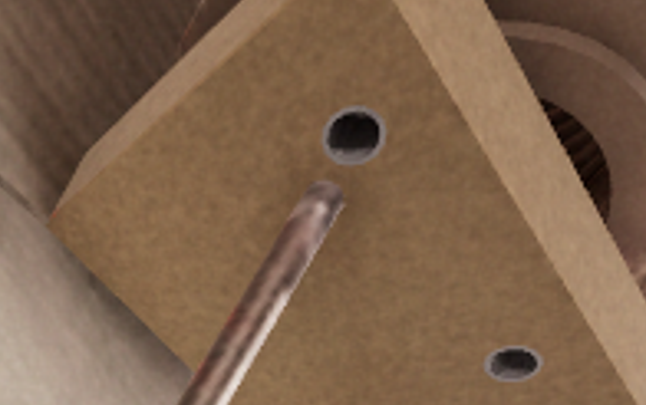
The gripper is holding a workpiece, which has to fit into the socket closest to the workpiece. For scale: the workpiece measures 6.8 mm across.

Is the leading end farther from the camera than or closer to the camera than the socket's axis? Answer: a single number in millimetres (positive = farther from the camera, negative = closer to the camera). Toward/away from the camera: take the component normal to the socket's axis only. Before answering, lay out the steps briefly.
Leading end at [323, 198], socket at [353, 137]
Gap along the axis ≈ 10.3 mm
Pushed straight in, it lands at [341, 155]
Its miss has a component of 20.9 px farther from the camera
Scale that way ≈ 6.06 px/mm
Offset = 20.9 / 6.06 = 3.4 mm
Final answer: 3.4
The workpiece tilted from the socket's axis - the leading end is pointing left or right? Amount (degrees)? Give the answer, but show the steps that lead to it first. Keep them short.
Leading end at [323, 198]
30 mm back along its center line: [242, 335]
If it were straight, that would be at [266, 337]
The difference has a component of 23.3 px left
At about 6.49 px/mm, that's 23.3 / 6.49 = 3.6 mm
Its rear end leans asin(3.6 / 30) = 7° that way, so its leading end points right
Final answer: Right, 7 degrees
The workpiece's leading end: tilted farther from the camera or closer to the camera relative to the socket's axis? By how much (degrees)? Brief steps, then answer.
If it were straight, the workpiece would be seen about 39° from end-on
It's seen about 43° from end-on
Its rear end leans 43 - 39 = 4° farther from the camera, so its leading end points closer to the camera
Final answer: Closer, 4 degrees
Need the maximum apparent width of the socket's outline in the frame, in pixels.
55 px
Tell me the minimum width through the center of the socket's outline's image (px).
47 px
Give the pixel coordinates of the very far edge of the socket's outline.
[343, 160]
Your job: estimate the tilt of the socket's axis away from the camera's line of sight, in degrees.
36 degrees
